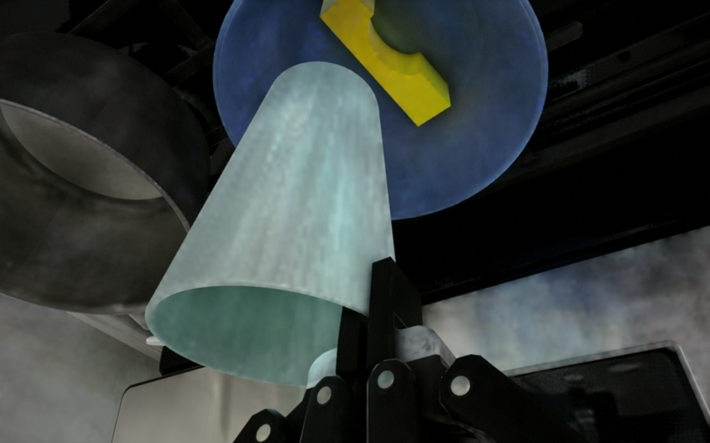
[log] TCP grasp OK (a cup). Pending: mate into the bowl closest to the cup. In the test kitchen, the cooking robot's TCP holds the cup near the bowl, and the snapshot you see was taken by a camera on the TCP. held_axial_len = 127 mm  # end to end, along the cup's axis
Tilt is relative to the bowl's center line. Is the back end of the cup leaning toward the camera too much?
No
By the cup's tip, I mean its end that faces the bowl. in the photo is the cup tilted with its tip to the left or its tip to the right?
right
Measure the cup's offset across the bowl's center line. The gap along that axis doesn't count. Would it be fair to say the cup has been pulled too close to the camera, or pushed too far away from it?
pulled
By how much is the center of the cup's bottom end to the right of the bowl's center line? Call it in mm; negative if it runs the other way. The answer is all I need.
-27.0
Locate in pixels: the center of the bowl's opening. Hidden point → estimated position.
(376, 110)
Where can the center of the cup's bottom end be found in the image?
(324, 106)
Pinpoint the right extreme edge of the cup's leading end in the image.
(377, 112)
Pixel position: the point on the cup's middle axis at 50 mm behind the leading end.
(309, 179)
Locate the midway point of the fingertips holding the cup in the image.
(384, 282)
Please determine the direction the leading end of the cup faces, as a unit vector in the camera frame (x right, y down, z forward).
[0.09, -0.80, 0.59]
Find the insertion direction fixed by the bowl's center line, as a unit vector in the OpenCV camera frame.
[0.05, -0.74, 0.68]
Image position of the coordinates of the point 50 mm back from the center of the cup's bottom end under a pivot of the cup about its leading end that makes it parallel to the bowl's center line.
(313, 171)
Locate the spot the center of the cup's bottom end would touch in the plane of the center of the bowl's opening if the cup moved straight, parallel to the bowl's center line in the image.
(324, 102)
